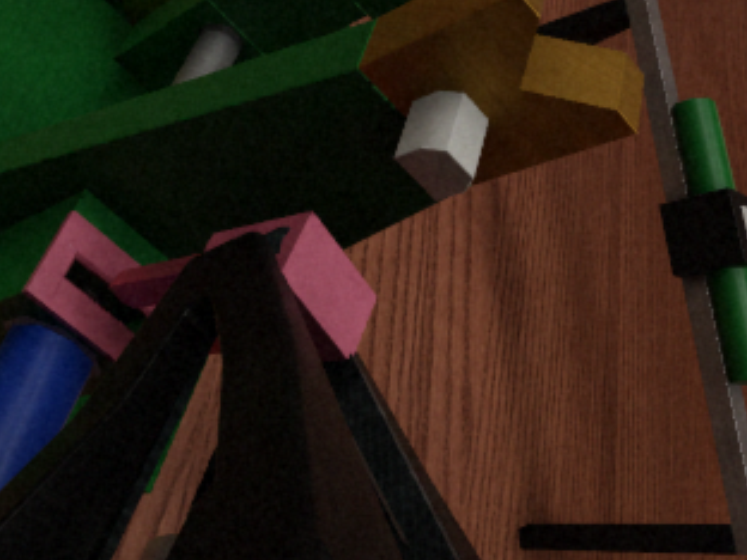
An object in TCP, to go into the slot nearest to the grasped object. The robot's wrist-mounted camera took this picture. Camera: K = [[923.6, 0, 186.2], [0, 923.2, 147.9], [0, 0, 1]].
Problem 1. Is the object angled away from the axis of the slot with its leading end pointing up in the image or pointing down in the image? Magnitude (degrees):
up, 5°

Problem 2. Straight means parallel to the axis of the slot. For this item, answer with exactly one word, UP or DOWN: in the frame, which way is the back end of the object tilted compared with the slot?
DOWN

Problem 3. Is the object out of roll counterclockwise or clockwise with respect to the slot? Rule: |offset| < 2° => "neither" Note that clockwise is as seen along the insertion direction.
clockwise

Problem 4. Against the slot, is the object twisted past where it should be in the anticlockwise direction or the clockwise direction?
clockwise

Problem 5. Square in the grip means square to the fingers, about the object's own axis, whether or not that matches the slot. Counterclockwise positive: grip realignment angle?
+7°

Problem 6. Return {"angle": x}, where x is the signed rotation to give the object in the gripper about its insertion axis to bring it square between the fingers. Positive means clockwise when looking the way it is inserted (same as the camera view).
{"angle": -7}

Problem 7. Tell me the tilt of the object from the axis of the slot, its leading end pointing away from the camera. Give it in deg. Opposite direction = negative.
-5

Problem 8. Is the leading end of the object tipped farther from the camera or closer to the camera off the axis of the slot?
closer

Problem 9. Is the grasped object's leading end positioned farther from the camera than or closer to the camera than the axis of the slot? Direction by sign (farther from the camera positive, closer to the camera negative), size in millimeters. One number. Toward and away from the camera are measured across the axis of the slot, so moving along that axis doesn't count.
-1.9

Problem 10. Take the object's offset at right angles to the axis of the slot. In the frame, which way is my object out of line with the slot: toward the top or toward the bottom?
bottom

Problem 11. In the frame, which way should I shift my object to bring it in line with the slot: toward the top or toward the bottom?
top
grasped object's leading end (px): (141, 315)
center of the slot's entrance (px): (111, 297)
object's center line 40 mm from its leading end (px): (307, 290)
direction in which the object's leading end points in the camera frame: [-0.69, 0.23, 0.69]
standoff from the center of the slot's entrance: 10.6 mm
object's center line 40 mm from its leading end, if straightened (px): (288, 274)
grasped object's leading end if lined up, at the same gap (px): (141, 287)
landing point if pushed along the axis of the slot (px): (110, 324)
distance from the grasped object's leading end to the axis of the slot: 5.5 mm
